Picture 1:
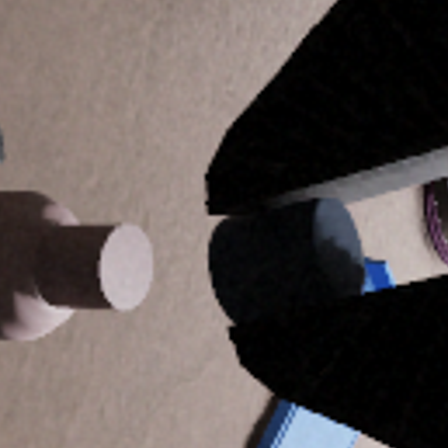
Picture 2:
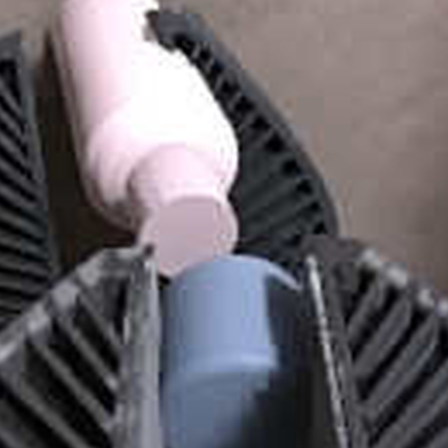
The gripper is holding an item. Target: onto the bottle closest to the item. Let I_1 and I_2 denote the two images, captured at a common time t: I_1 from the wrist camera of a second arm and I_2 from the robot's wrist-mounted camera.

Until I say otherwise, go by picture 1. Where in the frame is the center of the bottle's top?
(127, 267)
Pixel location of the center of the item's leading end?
(238, 273)
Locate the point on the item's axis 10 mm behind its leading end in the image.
(305, 256)
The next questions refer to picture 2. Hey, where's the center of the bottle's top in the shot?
(189, 238)
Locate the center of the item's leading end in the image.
(231, 314)
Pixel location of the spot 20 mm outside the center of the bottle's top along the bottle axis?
(234, 355)
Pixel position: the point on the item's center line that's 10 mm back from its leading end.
(235, 385)
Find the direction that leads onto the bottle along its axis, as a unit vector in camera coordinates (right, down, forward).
[-0.26, -0.66, 0.71]
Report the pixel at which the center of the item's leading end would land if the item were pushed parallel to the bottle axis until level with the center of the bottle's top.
(195, 223)
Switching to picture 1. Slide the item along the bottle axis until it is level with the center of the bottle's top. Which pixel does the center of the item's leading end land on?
(136, 272)
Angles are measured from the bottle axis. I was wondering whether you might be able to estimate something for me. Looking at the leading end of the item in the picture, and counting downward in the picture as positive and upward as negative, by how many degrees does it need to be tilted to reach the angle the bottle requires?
-12.9°
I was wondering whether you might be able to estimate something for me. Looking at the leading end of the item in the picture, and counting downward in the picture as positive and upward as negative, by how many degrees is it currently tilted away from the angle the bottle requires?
+12.9°
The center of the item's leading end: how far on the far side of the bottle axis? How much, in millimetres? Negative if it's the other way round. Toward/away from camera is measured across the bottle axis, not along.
+2
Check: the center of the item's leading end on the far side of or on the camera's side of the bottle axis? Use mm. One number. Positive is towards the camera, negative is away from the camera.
-2
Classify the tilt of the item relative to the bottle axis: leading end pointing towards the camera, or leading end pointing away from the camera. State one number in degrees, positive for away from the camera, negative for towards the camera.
-1.1
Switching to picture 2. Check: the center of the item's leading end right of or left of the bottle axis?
Right
